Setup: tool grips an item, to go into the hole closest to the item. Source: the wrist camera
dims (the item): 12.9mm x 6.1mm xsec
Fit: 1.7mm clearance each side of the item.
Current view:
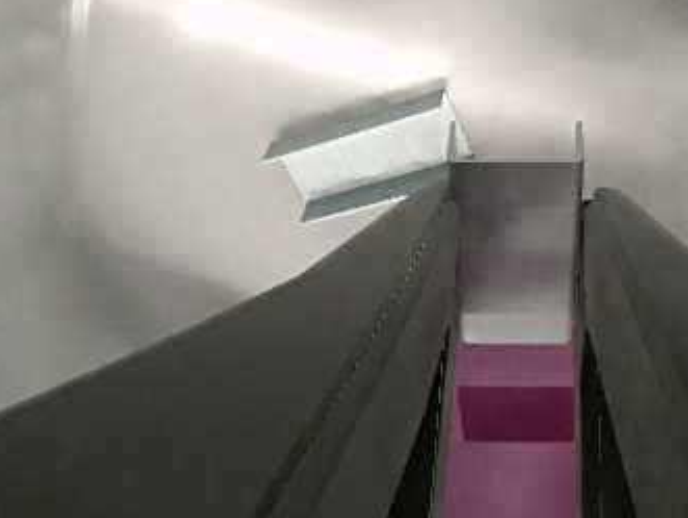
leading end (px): (517, 323)
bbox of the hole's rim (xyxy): [452, 385, 581, 441]
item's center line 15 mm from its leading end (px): (516, 239)
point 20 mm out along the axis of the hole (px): (516, 309)
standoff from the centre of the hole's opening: 15.4 mm
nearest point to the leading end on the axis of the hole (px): (517, 336)
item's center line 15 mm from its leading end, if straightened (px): (516, 228)
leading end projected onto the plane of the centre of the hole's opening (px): (517, 400)
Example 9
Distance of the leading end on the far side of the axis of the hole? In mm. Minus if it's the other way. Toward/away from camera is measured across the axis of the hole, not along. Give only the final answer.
2.2
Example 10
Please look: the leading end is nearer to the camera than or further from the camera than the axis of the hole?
further
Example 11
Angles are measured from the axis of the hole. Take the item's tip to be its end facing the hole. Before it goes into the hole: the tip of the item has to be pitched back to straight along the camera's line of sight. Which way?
Toward the lens
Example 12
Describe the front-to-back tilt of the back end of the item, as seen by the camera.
Leaning toward the camera
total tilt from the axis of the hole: 6.7 deg
